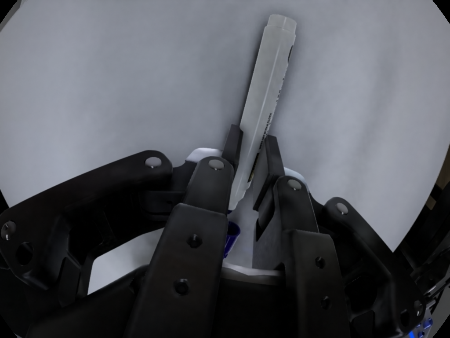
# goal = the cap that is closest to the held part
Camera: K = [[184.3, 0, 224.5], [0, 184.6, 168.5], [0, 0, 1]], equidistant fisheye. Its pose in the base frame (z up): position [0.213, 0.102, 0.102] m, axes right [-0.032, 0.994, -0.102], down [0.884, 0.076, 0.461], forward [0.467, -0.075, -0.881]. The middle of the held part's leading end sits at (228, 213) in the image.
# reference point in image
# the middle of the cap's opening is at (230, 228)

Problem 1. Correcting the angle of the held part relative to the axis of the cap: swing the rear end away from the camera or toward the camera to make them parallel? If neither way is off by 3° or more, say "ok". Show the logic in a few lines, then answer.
Leading end at (228, 213)
50 mm back along its center line: (247, 151)
If it were straight, that would be at (252, 150)
The difference has a component of 2.9 px toward the camera
At about 0.62 px/mm, that's 2.9 / 0.62 = 4.7 mm
Its rear end leans asin(4.7 / 50) = 5° that way, so its leading end points away from the camera
So: Away

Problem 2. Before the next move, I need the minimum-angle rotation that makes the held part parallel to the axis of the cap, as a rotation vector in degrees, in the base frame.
[-1, -5, -4]

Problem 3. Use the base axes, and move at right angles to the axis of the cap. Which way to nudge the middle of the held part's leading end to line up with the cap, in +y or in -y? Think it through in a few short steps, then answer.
Move right ≈ 5.7 mm, along [0.24, 0.95, 0.19]
Move away from the camera ≈ -3.0 mm, along [0.05, 0.18, -0.98]
y: 5.7 × 0.95 + -3.0 × 0.18 = 4.9 mm
So: +y

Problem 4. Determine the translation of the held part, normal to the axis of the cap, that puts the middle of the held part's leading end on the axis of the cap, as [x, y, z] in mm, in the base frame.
[1.2, 4.9, 4.0]

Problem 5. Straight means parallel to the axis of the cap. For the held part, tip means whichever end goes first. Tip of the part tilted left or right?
Right

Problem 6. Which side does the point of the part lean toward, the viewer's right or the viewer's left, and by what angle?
The viewer's right, 3°

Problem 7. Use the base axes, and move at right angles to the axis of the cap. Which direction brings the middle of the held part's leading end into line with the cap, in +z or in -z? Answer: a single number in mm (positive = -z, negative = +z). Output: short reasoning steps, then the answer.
Move right ≈ 5.7 mm, along [0.24, 0.95, 0.19]
Move away from the camera ≈ -3.0 mm, along [0.05, 0.18, -0.98]
z: 5.7 × 0.19 + -3.0 × -0.98 = 4.0 mm
So: -4.0

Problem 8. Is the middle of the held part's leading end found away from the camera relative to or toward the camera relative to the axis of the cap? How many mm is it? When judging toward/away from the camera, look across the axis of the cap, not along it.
Away, 3.0 mm

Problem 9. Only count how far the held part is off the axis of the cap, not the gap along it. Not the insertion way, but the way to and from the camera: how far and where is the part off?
3.0 mm too far from the camera

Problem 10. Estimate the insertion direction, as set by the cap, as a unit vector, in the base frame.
[0.97, -0.24, 0.00]

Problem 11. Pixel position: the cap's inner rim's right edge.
(238, 232)

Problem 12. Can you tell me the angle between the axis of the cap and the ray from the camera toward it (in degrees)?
45°

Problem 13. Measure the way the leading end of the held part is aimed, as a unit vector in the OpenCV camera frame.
[-0.20, 0.82, 0.54]

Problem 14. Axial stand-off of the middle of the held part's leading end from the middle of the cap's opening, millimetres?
9.9 mm

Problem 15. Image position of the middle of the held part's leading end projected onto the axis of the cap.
(234, 219)
